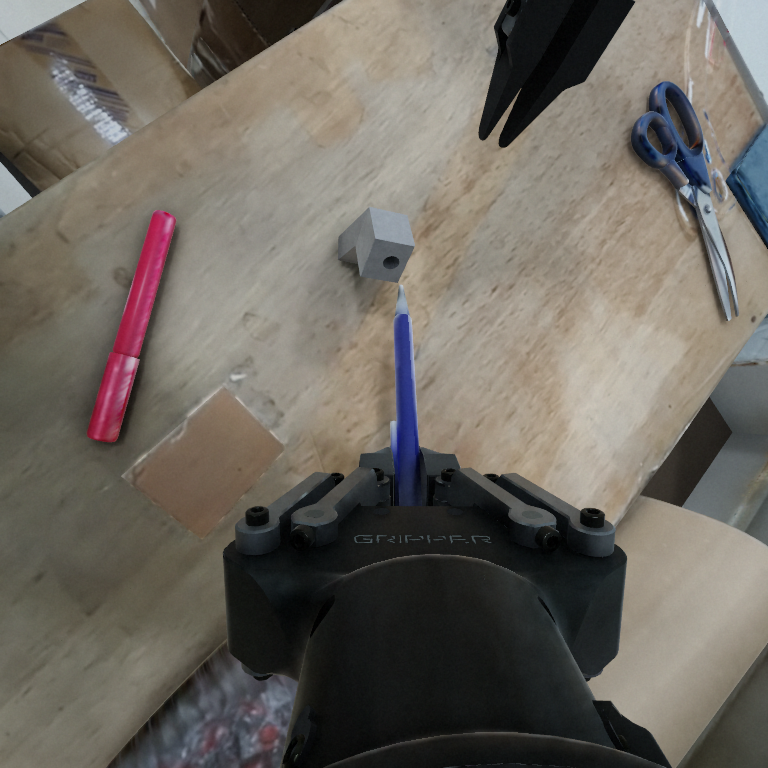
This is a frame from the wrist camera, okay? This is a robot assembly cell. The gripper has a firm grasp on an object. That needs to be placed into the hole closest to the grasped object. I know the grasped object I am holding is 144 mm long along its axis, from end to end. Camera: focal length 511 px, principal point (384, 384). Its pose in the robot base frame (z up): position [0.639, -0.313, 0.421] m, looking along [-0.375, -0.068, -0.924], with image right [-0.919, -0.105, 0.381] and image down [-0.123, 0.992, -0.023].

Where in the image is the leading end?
(401, 285)
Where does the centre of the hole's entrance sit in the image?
(391, 262)
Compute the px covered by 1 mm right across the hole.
1.7
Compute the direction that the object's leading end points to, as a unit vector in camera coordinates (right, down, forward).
[-0.02, -0.84, 0.55]
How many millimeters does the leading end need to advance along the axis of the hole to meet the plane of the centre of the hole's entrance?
25.3 mm
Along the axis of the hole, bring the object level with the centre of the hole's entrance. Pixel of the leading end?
(394, 255)
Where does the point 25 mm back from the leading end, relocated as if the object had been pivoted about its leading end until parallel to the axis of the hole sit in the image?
(408, 319)
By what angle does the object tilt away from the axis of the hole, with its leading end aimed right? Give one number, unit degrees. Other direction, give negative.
+7.0
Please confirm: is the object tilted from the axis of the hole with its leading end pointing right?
Yes
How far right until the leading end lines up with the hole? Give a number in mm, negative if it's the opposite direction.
-2.7
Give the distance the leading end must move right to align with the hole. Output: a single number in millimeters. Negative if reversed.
-2.7
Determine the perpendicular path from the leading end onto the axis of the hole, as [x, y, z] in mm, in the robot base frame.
[-0.3, 3.1, -4.5]
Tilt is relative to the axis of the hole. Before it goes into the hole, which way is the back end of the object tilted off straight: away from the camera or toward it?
The back end is tilted 1.6° away from the camera.
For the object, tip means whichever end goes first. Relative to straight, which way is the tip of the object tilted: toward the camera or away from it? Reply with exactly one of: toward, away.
toward
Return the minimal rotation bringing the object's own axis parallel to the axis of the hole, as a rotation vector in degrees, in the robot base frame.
[5, -3, 4]
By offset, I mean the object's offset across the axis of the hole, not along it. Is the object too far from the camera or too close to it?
Too close to the camera, by 4.8 mm.
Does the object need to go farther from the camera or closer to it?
Farther from the camera, by 4.8 mm.
